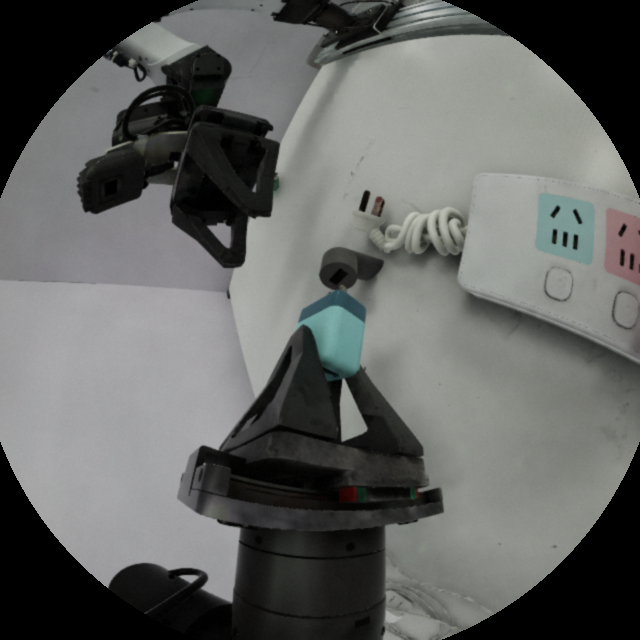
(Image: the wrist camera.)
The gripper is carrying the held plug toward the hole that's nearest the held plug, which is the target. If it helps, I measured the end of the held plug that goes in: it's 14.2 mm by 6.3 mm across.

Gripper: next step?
Swing the held plug's rear end 5 degrees to the right and 6 degrees toward the viewer, pivoting on its leading end. Roll it 9 degrees anticlockwise, as seen from its rear end. Shift the held plug 9.8 mm away from the viewer. Then guide it straight in.
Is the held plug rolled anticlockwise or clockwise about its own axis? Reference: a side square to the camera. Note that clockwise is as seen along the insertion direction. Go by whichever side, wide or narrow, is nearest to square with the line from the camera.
Clockwise
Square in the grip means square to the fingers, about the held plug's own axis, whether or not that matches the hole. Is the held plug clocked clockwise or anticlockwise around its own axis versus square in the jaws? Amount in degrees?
Clockwise, 6 degrees
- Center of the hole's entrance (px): (338,277)
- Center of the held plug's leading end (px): (337,290)
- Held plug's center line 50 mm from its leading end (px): (322,356)
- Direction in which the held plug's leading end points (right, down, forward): [0.20, -0.83, 0.52]
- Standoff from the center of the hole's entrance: 25.0 mm
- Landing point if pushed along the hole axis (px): (339,267)
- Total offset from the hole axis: 9.8 mm
